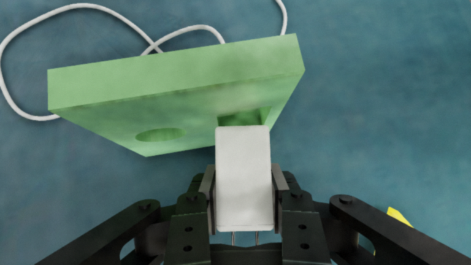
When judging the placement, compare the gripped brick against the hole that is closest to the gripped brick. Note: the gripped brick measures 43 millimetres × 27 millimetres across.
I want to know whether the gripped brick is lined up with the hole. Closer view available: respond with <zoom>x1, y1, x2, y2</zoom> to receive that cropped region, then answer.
<zoom>120, 30, 340, 250</zoom>
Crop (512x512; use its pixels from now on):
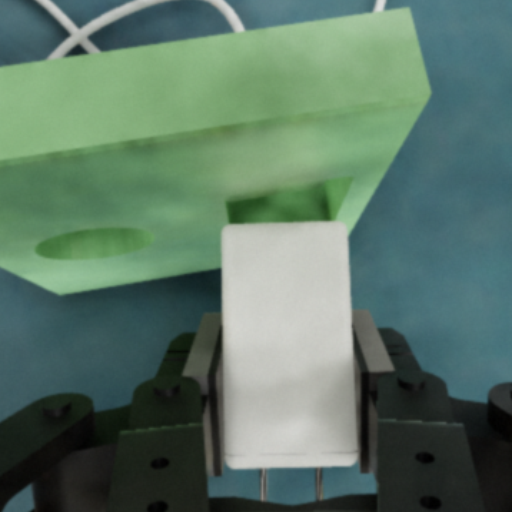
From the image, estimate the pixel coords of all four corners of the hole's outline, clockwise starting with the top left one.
[223, 196], [355, 175], [331, 227], [232, 243]
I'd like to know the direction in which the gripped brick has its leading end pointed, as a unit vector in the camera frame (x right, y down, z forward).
[-0.03, -0.99, 0.15]
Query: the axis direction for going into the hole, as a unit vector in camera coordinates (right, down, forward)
[-0.17, -0.96, 0.23]
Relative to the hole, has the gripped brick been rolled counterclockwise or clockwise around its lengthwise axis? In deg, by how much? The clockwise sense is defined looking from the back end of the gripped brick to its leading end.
counterclockwise, 3°
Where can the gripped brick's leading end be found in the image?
[283, 236]
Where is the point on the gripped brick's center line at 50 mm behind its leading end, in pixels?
[290, 448]
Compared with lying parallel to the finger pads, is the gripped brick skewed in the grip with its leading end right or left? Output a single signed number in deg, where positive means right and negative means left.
0
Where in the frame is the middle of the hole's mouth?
[285, 214]
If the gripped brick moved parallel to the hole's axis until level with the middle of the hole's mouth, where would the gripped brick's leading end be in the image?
[279, 213]
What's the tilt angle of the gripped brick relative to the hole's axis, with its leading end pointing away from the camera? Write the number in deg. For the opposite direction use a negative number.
-4
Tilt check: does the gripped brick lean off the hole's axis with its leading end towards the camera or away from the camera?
towards
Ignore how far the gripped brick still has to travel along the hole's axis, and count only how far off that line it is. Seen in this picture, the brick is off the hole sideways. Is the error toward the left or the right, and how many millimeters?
Toward the left, 1.5 mm
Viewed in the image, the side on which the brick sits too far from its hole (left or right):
Left
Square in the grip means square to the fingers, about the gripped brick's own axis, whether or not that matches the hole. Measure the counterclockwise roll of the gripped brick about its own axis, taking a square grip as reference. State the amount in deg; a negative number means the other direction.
0
